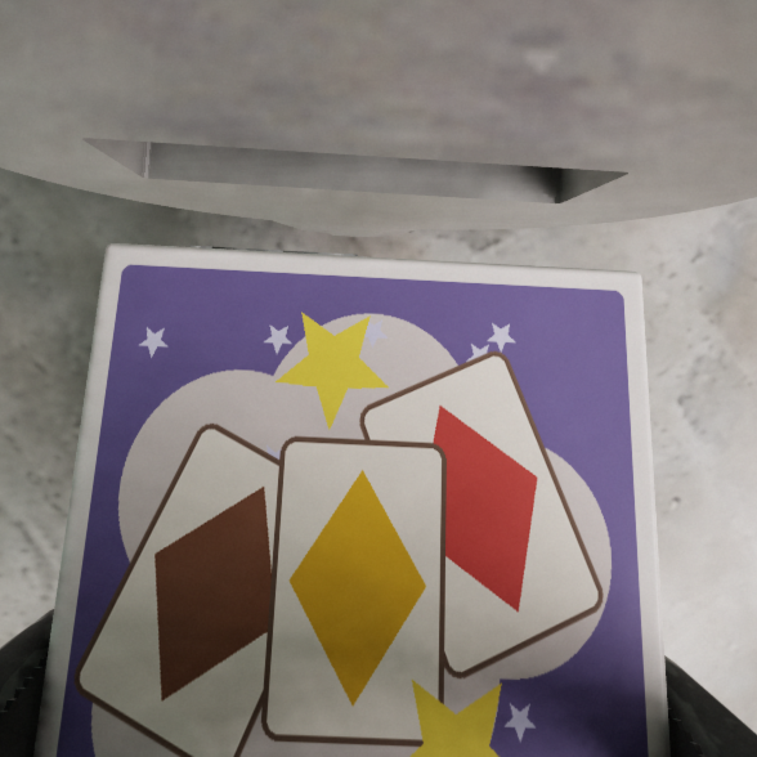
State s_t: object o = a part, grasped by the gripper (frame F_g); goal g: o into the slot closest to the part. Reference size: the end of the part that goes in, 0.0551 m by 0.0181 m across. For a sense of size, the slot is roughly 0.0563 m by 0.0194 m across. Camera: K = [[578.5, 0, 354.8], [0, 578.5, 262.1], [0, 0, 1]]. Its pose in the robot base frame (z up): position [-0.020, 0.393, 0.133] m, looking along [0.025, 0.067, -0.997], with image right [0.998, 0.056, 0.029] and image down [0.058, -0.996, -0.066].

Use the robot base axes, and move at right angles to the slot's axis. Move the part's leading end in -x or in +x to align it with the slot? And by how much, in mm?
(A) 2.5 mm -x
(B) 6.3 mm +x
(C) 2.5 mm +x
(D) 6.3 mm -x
A
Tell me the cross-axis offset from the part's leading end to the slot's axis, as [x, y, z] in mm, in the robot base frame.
[-2.5, 0.0, -0.1]
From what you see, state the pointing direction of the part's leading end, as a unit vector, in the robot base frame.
[0.00, 0.99, -0.14]
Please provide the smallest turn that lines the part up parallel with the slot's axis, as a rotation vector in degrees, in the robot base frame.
[8, 0, 0]
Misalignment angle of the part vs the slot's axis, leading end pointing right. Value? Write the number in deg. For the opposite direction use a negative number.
0
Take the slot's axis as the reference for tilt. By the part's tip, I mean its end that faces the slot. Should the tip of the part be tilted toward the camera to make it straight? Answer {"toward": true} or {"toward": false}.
{"toward": true}
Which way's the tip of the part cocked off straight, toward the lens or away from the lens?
Away
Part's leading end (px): [371, 270]
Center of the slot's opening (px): [355, 175]
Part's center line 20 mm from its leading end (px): [363, 448]
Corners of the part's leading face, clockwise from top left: [104, 238], [644, 267], [574, 294], [158, 272]
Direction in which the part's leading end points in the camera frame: [0.05, -0.98, 0.21]
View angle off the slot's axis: 78°
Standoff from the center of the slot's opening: 11.1 mm
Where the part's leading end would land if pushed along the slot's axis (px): [376, 176]
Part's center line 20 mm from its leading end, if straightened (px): [362, 443]
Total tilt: 8°
